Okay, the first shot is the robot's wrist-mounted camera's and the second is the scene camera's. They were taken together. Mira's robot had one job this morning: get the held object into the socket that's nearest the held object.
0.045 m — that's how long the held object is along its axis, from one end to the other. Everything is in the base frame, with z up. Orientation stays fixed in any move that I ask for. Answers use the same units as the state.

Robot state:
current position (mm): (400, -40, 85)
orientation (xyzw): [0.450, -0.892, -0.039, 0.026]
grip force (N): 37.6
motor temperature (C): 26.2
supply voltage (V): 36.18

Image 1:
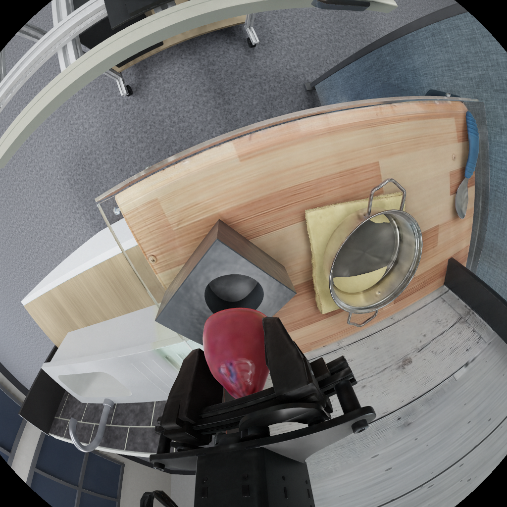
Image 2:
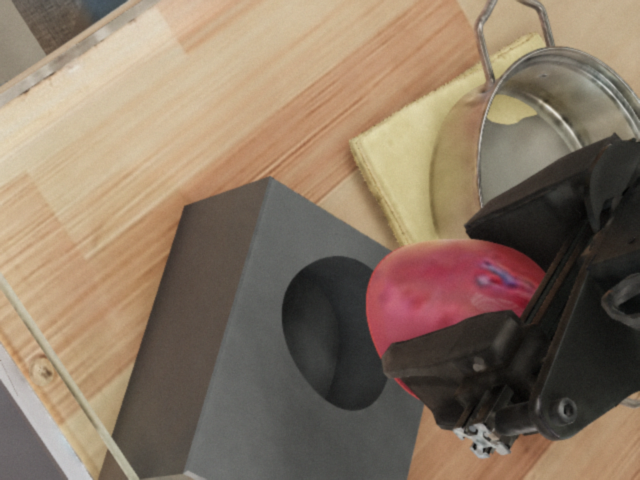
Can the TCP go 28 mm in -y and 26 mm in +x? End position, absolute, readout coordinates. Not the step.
(426, -68, 85)

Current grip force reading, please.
37.6 N
